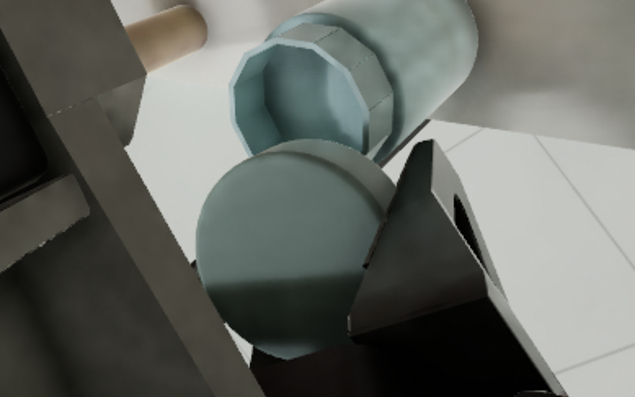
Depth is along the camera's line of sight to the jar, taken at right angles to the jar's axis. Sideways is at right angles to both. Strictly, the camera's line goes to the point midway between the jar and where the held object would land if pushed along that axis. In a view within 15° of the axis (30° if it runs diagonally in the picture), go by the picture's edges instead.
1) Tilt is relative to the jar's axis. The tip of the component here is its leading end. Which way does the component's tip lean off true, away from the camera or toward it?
Away
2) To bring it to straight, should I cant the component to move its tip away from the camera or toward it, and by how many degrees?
Tip toward the camera, 15°
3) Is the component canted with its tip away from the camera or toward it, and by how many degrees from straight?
Tip away from the camera, 15°
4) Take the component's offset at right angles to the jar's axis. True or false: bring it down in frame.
False
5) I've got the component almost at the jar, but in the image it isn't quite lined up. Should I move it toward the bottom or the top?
top
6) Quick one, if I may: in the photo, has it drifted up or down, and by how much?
Down, 22.6 mm
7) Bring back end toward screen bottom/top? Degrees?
Toward screen bottom, 3°
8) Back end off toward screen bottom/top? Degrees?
Toward screen top, 3°
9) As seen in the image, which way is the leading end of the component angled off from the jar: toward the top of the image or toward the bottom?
bottom
